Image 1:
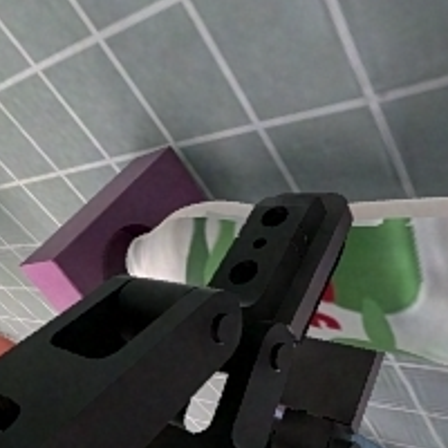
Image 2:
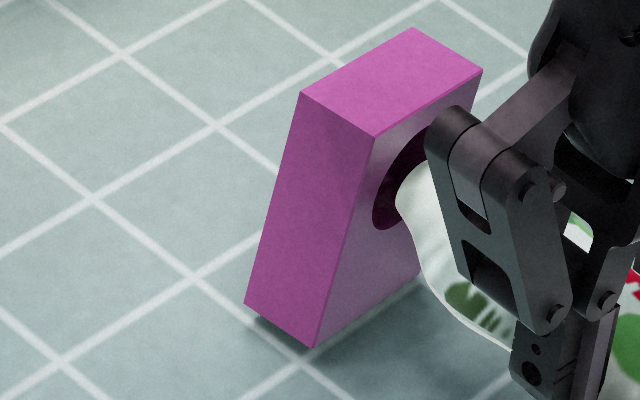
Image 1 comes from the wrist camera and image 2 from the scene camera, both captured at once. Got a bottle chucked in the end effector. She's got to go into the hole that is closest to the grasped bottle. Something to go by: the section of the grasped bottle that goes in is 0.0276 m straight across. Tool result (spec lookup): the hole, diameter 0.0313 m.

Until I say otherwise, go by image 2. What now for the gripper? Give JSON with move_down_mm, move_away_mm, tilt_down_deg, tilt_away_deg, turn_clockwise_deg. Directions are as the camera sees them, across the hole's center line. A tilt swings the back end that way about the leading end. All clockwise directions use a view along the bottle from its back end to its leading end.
{"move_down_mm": -0.4, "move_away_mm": -2.9, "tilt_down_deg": -7, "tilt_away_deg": 8, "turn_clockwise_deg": 0}
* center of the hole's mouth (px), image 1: (139, 267)
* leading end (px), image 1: (142, 259)
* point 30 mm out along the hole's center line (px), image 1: (199, 261)
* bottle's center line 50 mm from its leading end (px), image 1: (266, 267)
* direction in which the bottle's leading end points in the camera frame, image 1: [-0.77, -0.02, 0.64]
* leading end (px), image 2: (417, 183)
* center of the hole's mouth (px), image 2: (409, 176)
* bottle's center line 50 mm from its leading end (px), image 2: (556, 298)
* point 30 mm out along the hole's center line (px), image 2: (505, 236)
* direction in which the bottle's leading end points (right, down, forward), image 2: [-0.66, -0.57, 0.49]
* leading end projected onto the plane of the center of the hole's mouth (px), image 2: (412, 180)
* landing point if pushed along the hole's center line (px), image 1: (139, 259)
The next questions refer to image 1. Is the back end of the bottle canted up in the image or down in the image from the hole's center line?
down
